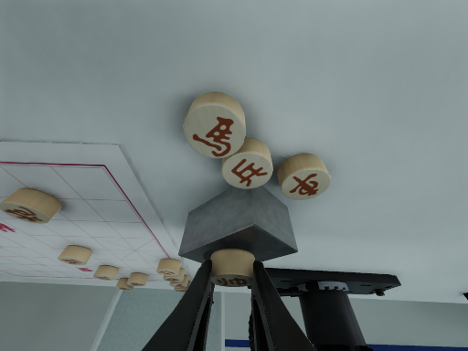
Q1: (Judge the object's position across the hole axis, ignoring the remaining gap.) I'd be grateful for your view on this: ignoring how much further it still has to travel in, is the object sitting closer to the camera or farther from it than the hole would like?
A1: closer
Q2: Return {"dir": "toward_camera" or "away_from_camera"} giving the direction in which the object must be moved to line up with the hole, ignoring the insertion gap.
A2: {"dir": "away_from_camera"}
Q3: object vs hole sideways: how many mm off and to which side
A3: 4.5 mm, right
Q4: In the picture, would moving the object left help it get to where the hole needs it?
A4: Yes
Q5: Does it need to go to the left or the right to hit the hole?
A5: left
